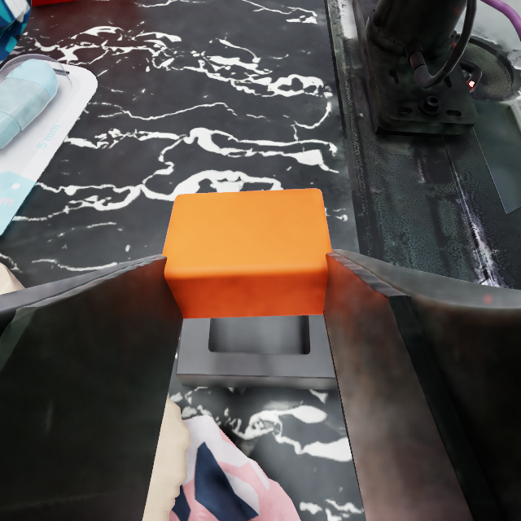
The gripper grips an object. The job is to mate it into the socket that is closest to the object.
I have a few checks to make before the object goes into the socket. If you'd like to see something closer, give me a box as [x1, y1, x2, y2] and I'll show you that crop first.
[100, 210, 330, 440]
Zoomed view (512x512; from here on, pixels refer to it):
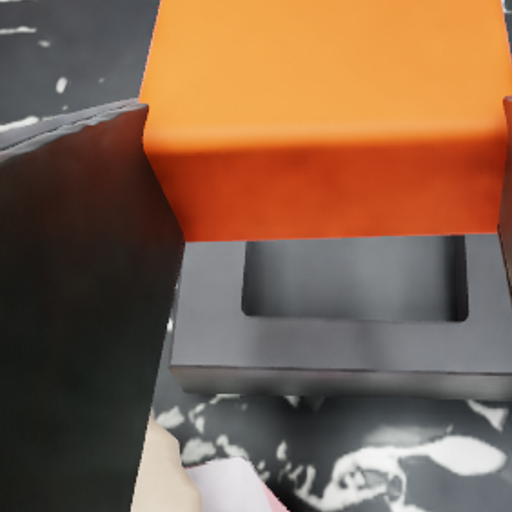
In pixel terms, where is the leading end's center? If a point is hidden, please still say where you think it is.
(338,147)
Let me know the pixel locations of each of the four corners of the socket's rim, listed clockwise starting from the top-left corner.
(252,163), (461,171), (469,322), (239,316)
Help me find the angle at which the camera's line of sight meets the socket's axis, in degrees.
20°
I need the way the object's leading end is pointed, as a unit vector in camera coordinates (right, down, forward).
[0.05, 0.65, 0.76]
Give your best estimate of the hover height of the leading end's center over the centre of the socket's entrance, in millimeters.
57.0 mm
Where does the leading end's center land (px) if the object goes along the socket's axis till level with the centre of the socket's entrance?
(327,273)
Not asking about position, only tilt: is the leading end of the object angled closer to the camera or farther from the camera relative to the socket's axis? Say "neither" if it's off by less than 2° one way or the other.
Closer
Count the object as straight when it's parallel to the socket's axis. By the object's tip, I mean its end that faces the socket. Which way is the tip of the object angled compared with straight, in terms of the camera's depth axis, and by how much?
Toward the camera, 11°
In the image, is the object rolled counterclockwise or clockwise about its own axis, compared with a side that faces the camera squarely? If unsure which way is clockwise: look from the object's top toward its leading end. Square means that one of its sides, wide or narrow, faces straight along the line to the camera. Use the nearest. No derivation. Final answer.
Clockwise
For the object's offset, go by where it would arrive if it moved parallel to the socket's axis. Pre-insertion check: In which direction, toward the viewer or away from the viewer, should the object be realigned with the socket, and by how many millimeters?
Away from the viewer, 7.8 mm
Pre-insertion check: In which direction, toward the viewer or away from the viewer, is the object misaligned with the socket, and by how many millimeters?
Toward the viewer, 7.8 mm
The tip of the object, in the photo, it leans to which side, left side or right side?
right
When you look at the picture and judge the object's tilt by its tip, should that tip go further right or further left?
The tip should go further left.
